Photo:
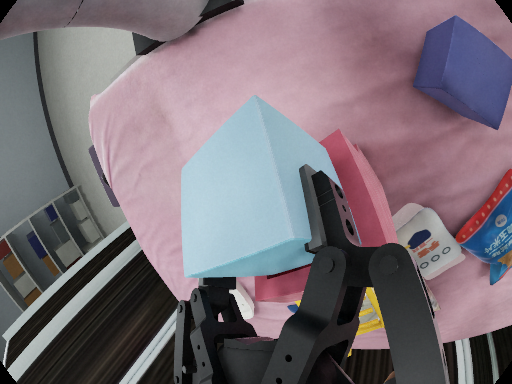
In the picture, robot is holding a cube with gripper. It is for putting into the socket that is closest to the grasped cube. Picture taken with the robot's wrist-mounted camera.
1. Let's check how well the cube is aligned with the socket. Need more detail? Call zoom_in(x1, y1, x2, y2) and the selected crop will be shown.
zoom_in(180, 30, 450, 300)
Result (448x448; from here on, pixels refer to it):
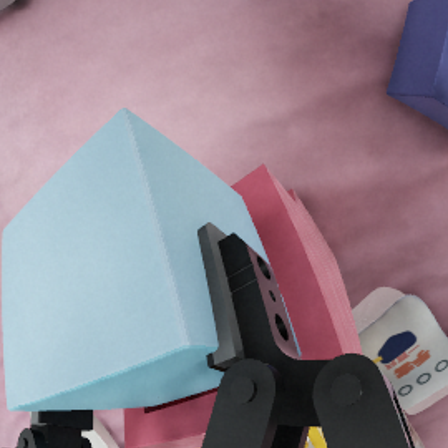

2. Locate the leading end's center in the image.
[198, 305]

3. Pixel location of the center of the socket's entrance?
[198, 314]

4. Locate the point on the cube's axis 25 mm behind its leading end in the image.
[160, 295]

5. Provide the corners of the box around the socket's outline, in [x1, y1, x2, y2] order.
[135, 211, 295, 414]

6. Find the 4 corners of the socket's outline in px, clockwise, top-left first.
[135, 283], [247, 211], [295, 362], [144, 414]

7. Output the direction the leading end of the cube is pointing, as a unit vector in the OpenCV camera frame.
[0.70, 0.23, 0.67]

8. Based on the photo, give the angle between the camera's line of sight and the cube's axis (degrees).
34.8

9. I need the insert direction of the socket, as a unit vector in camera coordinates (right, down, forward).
[0.73, 0.39, 0.56]

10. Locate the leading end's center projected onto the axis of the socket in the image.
[188, 309]

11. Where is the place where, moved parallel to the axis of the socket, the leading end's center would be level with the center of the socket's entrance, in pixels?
[208, 310]

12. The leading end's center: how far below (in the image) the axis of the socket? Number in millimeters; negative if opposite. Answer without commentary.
-3

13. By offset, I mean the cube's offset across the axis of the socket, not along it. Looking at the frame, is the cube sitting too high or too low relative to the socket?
Too high

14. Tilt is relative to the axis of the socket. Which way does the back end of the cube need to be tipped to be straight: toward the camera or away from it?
The back end needs to be tipped away from the camera.

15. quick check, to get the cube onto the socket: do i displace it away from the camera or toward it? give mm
away from the camera, 4 mm

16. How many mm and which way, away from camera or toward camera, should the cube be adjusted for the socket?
4 mm away from the camera.
